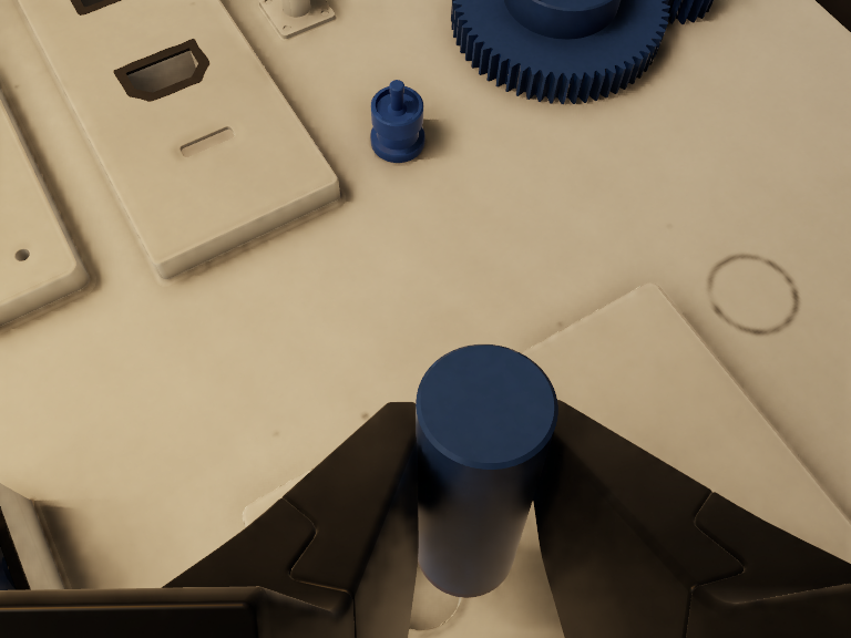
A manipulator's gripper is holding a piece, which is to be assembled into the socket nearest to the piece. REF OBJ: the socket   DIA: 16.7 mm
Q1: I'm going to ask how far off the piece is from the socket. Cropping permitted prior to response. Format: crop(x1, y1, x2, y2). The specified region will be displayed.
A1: crop(320, 298, 660, 638)
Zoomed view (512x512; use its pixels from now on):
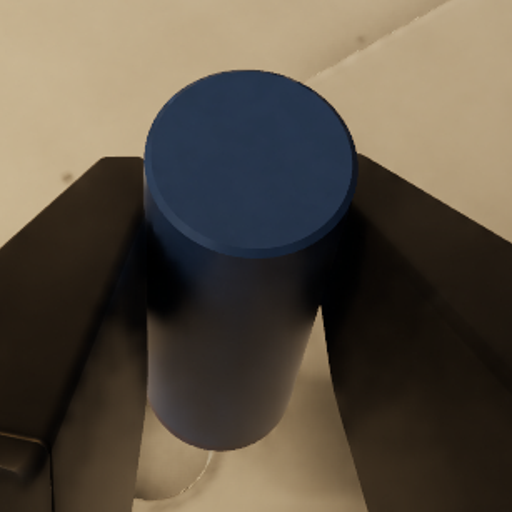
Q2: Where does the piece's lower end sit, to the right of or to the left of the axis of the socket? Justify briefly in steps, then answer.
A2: Bottom at (218, 377), socket at (150, 429)
Gap along the axis ≈ 28.1 mm
Pushed straight in, it lands at (203, 416)
Its miss has a component of 53.6 px right
Scale that way ≈ 7.77 px/mm
Offset = 53.6 / 7.77 = 6.9 mm
Final answer: right
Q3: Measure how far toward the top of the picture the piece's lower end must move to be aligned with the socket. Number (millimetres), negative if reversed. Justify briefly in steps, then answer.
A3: Bottom at (218, 377), socket at (150, 429)
Gap along the axis ≈ 28.1 mm
Pushed straight in, it lands at (203, 416)
Its miss has a component of 13.3 px toward the top of the picture
Scale that way ≈ 8.09 px/mm
Offset = 13.3 / 8.09 = 1.6 mm
Final answer: -1.6
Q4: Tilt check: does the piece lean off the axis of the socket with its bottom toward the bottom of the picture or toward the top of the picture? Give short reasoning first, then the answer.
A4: Bottom at (218, 377)
30 mm back along its center line: (235, 261)
If it were straight, that would be at (240, 313)
The difference has a component of 52.4 px toward the top of the picture
At about 11.44 px/mm, that's 52.4 / 11.44 = 4.6 mm
Its upper end leans asin(4.6 / 30) = 9° that way, so its bottom points toward the bottom of the picture
Final answer: down
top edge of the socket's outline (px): (150, 362)
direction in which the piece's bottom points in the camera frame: [-0.01, 0.57, 0.82]
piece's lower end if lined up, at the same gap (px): (154, 392)
